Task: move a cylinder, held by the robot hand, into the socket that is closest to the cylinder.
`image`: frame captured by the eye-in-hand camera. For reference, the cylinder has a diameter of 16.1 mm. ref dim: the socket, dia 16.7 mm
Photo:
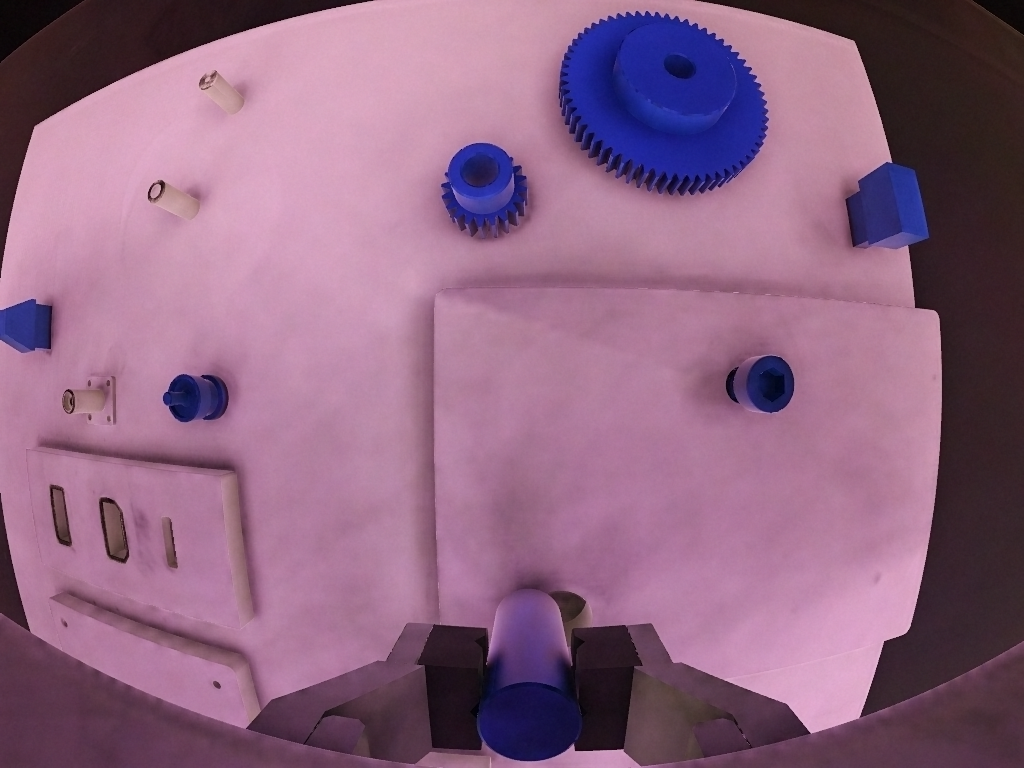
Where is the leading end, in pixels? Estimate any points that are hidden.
[528, 617]

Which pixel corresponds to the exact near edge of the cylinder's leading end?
[526, 587]

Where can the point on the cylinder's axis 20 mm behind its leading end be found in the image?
[528, 650]

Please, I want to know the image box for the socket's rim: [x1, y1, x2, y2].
[525, 591, 592, 648]

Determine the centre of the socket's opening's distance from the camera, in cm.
12.5 cm

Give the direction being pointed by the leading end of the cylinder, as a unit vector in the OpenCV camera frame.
[0.03, 0.12, 0.99]

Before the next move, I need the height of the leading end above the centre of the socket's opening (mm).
1.4

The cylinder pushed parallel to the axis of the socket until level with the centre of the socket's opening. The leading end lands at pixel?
[528, 615]

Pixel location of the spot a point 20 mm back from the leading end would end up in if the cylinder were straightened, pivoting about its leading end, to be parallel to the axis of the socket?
[527, 660]

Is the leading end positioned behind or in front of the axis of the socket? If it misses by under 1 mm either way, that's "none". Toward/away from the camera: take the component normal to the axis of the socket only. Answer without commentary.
in front

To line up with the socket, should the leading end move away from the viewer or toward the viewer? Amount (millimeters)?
2.1 mm away

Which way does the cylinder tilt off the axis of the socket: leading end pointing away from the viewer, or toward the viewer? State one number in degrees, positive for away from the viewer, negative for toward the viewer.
7

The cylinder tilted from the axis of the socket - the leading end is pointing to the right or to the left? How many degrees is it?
1° left

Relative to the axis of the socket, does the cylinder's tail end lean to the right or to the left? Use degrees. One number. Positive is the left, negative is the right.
-1
